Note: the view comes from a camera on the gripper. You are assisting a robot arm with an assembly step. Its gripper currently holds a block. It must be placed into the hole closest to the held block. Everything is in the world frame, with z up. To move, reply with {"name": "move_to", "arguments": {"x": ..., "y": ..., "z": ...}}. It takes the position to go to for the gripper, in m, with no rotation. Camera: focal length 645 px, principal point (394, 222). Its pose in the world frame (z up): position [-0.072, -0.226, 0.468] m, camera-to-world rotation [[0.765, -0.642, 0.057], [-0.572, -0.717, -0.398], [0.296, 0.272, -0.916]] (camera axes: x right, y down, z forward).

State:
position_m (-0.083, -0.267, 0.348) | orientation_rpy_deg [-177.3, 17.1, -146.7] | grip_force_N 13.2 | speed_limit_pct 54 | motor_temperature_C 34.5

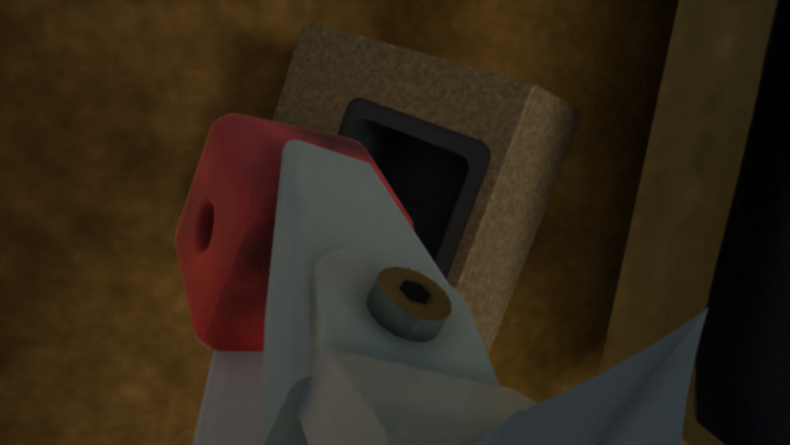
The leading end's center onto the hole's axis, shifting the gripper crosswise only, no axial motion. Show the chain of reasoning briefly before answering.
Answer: Now at (-0.083, -0.267, 0.348)
Move by (0.001, 0.009, -0.011)
x: -0.083 + 0.001 = -0.082
y: -0.267 + 0.009 = -0.258
z: 0.348 - 0.011 = 0.337
Final answer: {"name": "move_to", "arguments": {"x": -0.082, "y": -0.258, "z": 0.337}}
